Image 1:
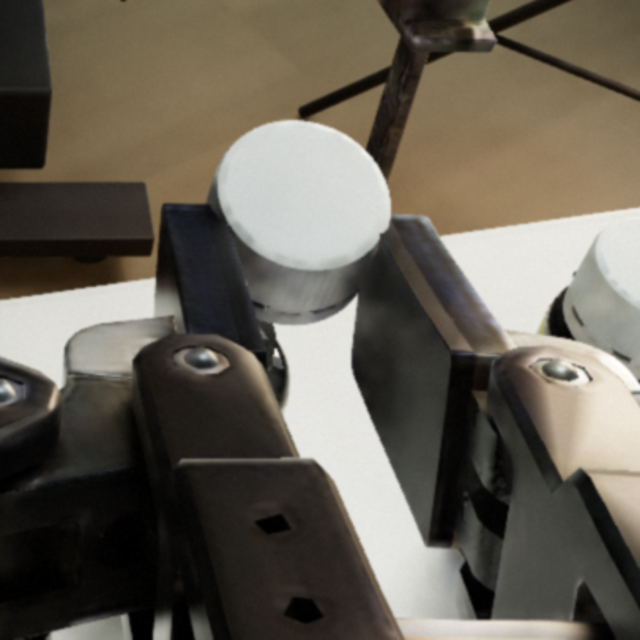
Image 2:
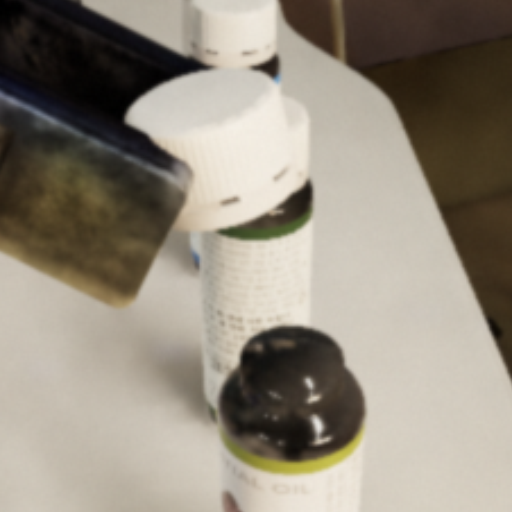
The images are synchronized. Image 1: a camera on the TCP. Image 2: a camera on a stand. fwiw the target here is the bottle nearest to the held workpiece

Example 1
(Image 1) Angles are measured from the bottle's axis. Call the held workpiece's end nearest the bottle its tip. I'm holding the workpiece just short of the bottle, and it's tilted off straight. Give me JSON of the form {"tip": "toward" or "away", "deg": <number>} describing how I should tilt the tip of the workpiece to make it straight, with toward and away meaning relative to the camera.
{"tip": "toward", "deg": 12}
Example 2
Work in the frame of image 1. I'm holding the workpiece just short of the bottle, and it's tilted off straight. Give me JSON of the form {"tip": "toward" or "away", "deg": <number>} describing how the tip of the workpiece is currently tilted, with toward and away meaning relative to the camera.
{"tip": "away", "deg": 12}
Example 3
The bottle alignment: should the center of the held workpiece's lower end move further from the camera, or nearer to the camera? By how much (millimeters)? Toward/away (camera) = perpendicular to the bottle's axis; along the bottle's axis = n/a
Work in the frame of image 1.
9 mm further
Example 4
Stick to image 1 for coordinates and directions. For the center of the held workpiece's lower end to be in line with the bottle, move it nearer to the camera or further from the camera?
further
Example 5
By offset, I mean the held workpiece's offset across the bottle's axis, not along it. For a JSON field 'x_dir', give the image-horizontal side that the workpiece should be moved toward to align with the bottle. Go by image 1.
left
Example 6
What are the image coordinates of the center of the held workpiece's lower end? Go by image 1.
[282, 247]
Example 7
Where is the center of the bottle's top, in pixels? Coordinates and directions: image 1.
[221, 331]
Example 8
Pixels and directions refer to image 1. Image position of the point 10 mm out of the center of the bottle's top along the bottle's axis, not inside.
[232, 288]
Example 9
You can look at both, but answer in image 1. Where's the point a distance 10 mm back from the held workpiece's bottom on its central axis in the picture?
[297, 207]
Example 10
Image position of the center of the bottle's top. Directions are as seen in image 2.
[292, 358]
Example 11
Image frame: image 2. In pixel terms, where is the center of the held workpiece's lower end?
[222, 190]
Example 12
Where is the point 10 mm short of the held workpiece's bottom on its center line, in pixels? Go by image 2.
[205, 125]
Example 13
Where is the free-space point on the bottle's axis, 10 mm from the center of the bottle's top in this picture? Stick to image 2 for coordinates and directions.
[293, 306]
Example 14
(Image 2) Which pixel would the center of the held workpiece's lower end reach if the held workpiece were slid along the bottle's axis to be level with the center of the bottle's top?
[225, 361]
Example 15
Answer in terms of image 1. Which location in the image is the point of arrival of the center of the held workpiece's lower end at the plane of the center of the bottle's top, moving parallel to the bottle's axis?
[242, 390]
